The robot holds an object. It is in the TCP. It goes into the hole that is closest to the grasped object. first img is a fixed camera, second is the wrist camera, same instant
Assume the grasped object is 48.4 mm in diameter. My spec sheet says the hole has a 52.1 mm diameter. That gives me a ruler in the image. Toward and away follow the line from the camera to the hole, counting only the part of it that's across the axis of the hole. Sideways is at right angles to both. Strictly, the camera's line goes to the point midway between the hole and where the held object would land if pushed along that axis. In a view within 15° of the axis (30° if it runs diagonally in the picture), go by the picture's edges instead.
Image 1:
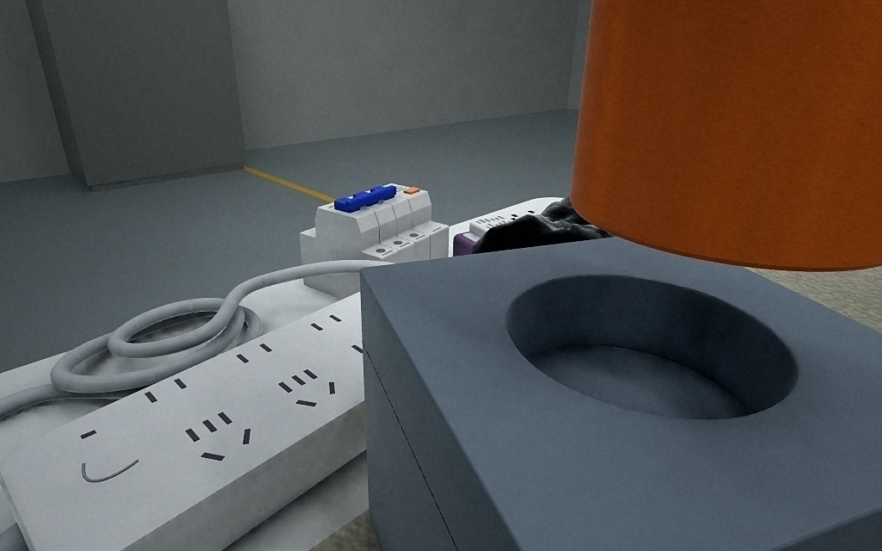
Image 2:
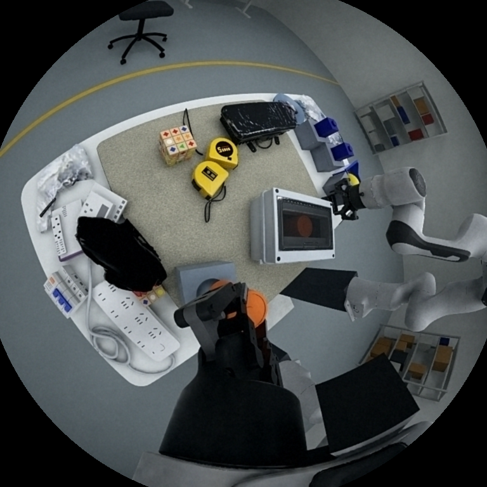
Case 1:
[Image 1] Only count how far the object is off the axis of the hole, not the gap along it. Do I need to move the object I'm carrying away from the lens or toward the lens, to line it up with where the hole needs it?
I need to move it away from the lens.
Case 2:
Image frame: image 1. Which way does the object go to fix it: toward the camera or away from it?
Away from the camera, 5 mm.
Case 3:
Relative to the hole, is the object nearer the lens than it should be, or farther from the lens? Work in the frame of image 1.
Nearer
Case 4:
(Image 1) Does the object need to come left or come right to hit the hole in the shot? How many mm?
Left, 8 mm
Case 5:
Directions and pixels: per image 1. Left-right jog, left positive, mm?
8 mm
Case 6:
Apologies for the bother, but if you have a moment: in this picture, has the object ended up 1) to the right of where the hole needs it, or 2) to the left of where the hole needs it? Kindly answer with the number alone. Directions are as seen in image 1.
1
